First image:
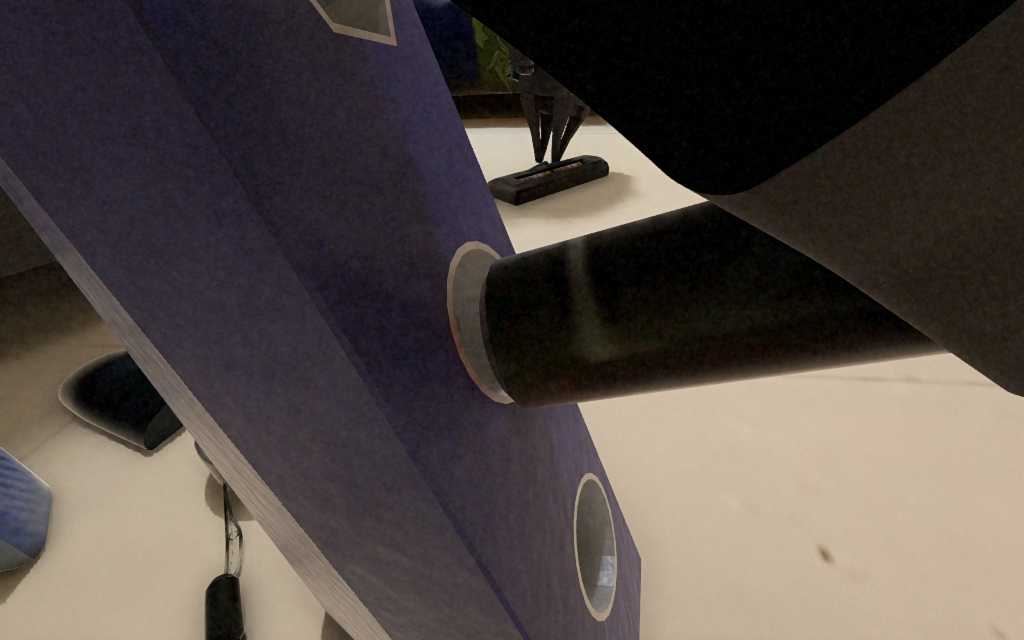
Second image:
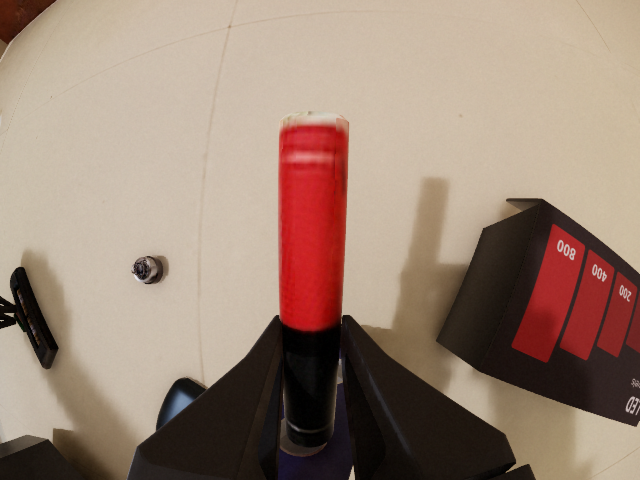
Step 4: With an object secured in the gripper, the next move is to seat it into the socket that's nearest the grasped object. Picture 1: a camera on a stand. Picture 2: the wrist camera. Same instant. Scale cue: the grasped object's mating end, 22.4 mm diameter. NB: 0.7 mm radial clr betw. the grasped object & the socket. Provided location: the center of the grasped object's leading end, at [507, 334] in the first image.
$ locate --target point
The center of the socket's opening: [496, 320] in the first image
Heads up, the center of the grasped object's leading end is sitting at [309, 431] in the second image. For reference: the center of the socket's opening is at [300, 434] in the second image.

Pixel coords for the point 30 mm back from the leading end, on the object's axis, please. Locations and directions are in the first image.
[727, 289]
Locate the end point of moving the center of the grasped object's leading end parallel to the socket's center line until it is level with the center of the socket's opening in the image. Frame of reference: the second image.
[309, 434]
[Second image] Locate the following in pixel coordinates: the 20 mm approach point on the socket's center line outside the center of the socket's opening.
[302, 410]
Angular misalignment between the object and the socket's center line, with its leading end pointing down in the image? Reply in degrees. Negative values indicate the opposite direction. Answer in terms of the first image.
-1
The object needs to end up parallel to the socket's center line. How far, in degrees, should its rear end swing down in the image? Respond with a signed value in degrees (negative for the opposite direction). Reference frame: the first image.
-1
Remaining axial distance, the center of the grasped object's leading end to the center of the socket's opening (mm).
2.8 mm
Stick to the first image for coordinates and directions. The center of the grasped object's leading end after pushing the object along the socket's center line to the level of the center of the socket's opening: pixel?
[491, 338]
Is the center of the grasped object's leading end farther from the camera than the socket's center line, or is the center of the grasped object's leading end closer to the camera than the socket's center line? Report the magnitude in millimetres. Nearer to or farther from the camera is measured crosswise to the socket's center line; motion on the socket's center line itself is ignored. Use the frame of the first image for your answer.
Closer, 3.0 mm
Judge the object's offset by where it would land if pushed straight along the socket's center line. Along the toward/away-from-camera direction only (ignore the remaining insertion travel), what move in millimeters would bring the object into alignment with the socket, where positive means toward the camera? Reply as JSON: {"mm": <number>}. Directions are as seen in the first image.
{"mm": -3.0}
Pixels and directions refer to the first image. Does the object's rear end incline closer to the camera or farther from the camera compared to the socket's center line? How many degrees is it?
Farther, 6°
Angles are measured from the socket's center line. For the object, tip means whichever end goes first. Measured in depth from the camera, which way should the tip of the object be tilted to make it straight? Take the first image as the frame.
Away from the camera
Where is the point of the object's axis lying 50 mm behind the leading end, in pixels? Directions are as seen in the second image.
[309, 349]
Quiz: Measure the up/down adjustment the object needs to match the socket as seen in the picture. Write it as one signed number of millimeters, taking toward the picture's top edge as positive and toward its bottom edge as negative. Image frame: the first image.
+2.5 mm
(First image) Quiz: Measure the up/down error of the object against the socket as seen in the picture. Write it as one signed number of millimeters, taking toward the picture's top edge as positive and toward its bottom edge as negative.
-2.5 mm
